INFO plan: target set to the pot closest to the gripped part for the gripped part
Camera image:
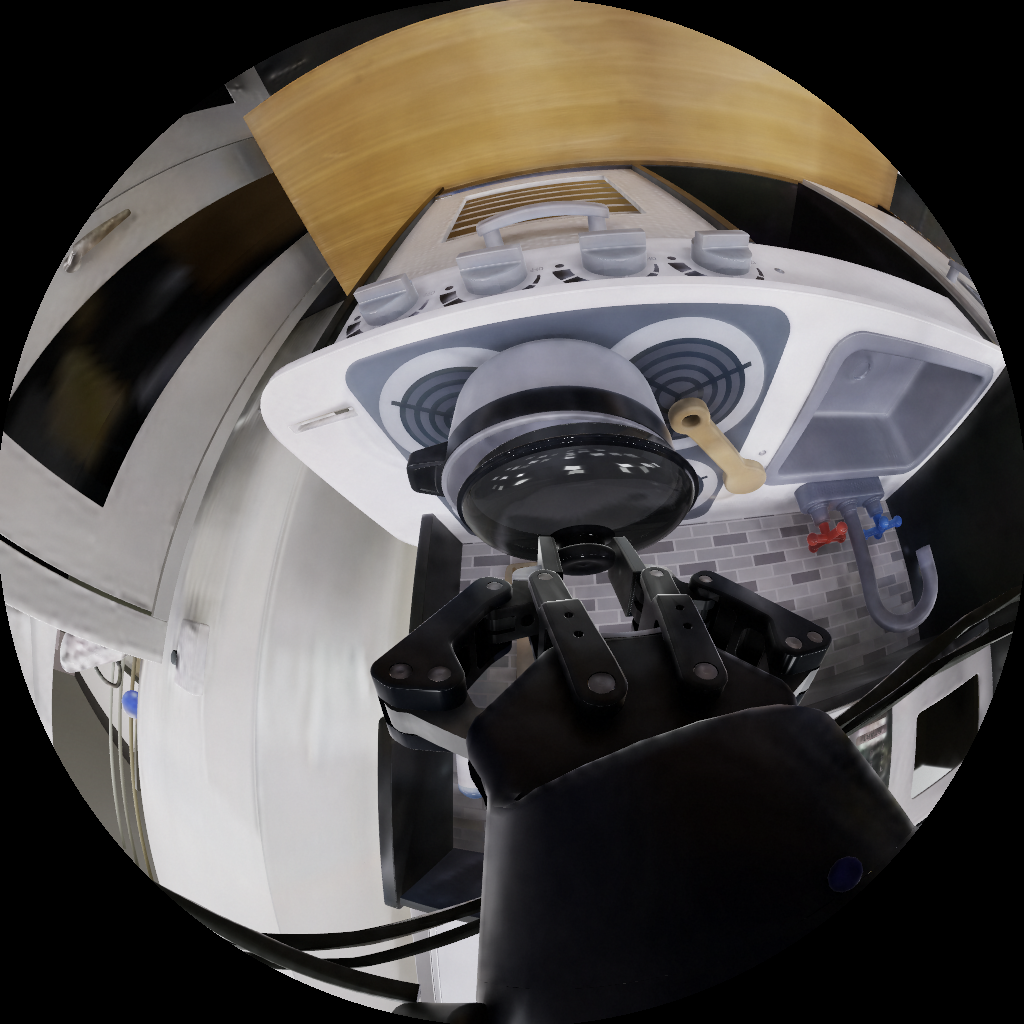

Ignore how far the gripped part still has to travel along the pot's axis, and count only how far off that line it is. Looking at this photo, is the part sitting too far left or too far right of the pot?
It's sitting too far right.

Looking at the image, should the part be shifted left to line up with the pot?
Yes

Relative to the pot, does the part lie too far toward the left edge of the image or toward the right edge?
It lies too far toward the right edge.

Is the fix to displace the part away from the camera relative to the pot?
Yes

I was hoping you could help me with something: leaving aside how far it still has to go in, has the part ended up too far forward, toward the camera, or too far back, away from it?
forward

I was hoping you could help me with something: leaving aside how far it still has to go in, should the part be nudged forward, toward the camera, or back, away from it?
back
